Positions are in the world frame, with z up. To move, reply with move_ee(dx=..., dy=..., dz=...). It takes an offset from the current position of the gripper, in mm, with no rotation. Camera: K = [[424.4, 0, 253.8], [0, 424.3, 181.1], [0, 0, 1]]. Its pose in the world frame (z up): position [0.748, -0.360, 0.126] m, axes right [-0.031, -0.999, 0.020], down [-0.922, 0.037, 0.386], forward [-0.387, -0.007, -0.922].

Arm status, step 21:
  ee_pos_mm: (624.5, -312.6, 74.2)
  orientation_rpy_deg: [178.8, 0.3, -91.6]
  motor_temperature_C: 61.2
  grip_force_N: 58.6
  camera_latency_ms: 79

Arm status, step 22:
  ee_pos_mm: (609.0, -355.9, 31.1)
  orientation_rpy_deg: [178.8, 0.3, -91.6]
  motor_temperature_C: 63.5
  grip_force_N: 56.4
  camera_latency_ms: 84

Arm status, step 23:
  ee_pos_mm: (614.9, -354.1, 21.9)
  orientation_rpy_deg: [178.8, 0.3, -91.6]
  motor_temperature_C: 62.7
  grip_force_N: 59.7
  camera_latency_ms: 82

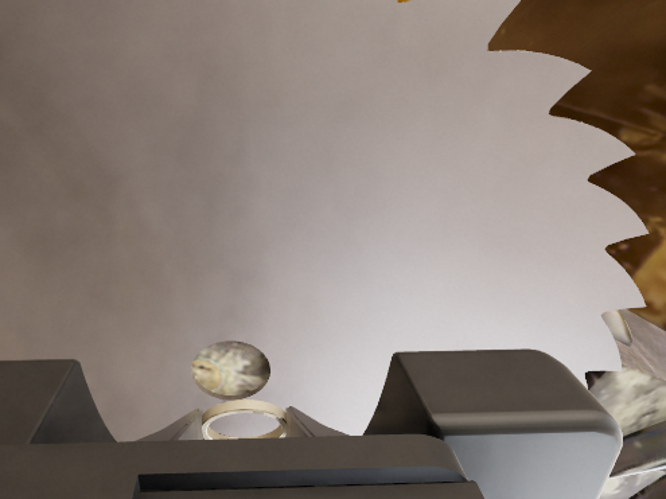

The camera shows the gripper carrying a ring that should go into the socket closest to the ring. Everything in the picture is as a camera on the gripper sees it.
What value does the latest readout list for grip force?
59.7 N
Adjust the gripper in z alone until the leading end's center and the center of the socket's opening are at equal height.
move_ee(dx=0.0, dy=0.0, dz=-19.1)
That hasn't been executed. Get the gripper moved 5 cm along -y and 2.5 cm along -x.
move_ee(dx=-25.0, dy=-50.0, dz=0.0)
